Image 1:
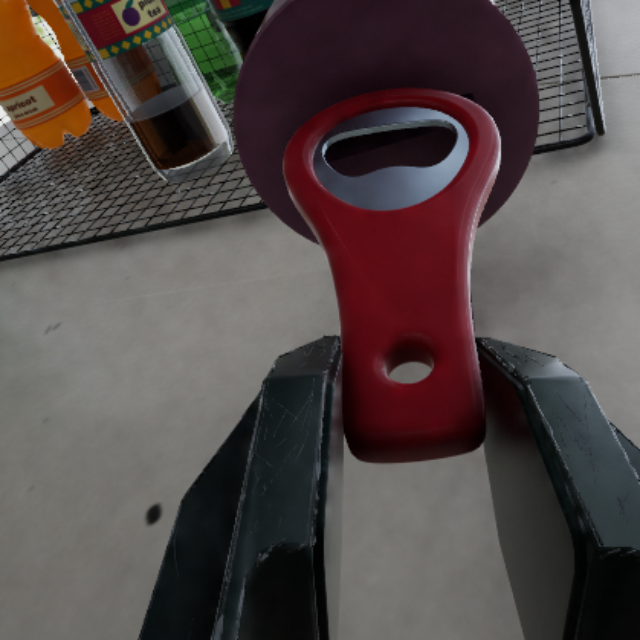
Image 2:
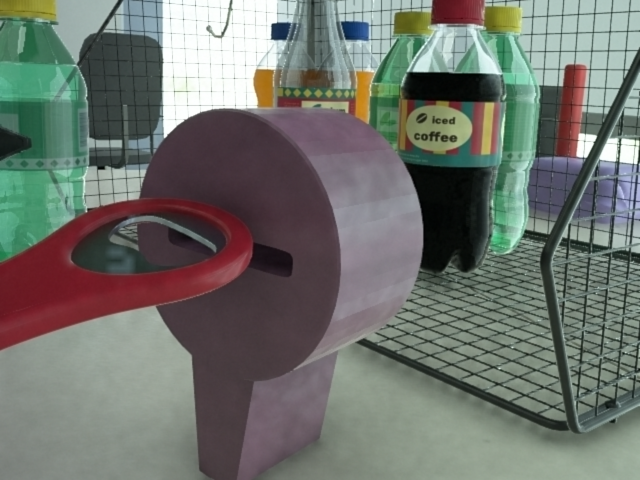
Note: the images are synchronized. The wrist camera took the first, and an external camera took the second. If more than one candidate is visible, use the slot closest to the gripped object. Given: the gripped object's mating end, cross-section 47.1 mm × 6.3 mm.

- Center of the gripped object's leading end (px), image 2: (226, 216)
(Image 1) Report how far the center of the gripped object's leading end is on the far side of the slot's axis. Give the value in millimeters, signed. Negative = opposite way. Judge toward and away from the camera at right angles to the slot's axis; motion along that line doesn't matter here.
-10.1
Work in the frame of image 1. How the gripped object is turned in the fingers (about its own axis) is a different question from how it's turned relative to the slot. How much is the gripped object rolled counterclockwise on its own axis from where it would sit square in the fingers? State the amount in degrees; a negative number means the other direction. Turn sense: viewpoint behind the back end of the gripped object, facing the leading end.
8
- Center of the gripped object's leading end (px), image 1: (385, 96)
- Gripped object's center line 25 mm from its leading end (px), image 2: (154, 245)
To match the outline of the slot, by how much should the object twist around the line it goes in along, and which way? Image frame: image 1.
Anticlockwise, 8°.
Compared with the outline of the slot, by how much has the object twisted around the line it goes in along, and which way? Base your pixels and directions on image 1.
Clockwise, 8°.
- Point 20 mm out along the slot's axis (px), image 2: (173, 259)
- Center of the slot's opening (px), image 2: (226, 247)
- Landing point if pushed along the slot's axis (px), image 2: (234, 215)
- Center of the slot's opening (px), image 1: (387, 131)
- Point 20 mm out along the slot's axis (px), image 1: (390, 163)
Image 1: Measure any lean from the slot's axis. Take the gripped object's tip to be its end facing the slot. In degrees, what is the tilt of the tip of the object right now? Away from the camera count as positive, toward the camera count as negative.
-11°
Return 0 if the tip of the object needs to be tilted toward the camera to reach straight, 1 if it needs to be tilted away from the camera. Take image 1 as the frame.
1
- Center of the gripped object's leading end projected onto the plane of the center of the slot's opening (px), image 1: (384, 92)
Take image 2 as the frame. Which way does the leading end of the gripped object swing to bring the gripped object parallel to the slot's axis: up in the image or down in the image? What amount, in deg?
9° down
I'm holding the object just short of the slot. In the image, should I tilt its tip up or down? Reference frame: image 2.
Down
